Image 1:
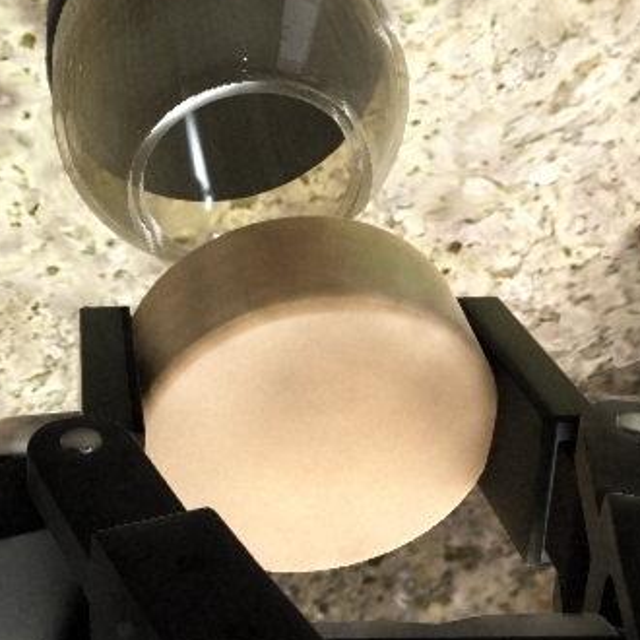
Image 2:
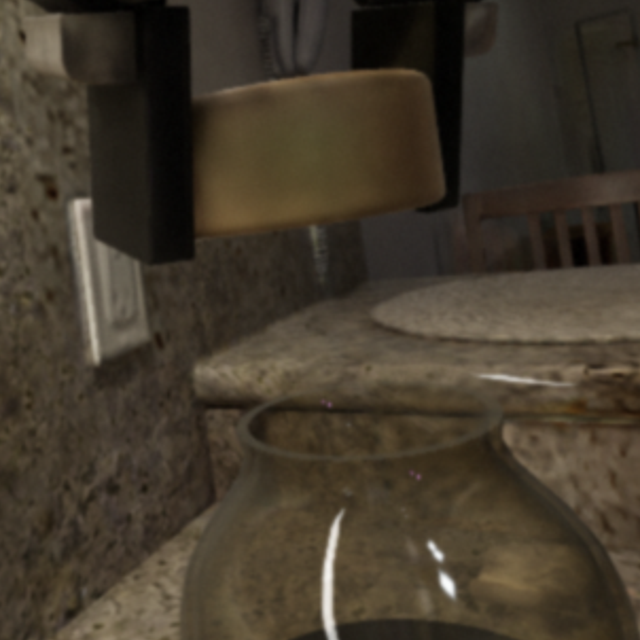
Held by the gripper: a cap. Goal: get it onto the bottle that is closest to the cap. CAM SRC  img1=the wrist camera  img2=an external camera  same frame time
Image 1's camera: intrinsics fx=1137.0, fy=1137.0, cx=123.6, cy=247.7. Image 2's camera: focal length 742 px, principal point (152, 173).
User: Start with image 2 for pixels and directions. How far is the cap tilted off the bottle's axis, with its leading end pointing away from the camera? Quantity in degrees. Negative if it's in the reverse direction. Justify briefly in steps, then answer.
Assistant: If it were straight, the cap would be seen about 88° from end-on
It's seen about 87° from end-on
Its back end leans 88 - 87 = 1° toward the camera, so its leading end points away from the camera
=> 1
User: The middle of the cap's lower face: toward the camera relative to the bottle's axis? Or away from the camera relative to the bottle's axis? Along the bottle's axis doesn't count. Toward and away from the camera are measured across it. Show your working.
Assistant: Image 2: leading end at (291, 220), bottle at (363, 414)
Image 1: leading end at (288, 352), bottle at (250, 191)
Let g be the gap along the axis, d the offset away from image 2's camera, and s the offset to the right in image 2
s ≈ -6.8 mm
In image 2 it looks 32.0 mm out along the axis: 0.96 g + 0.28 d + 0.01 s = 32.0
In image 1 it looks -0.2 mm across the axis (right is positive): -0.8 d - 0.6 s = -0.2
Solving: g = 31.8 mm, d = 5.4 mm
=> away
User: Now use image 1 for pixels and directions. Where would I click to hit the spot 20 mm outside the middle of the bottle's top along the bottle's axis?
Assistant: (267, 260)
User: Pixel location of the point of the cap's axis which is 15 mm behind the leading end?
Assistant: (307, 420)
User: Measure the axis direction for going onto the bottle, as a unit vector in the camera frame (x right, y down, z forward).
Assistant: [-0.04, -0.57, 0.82]
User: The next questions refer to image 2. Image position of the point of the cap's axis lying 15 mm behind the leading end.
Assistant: (279, 133)
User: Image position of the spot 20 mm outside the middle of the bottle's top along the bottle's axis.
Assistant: (344, 289)
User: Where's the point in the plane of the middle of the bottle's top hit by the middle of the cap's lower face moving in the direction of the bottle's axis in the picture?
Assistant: (319, 408)
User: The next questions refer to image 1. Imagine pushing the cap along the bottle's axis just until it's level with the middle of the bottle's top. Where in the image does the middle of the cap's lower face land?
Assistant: (259, 233)
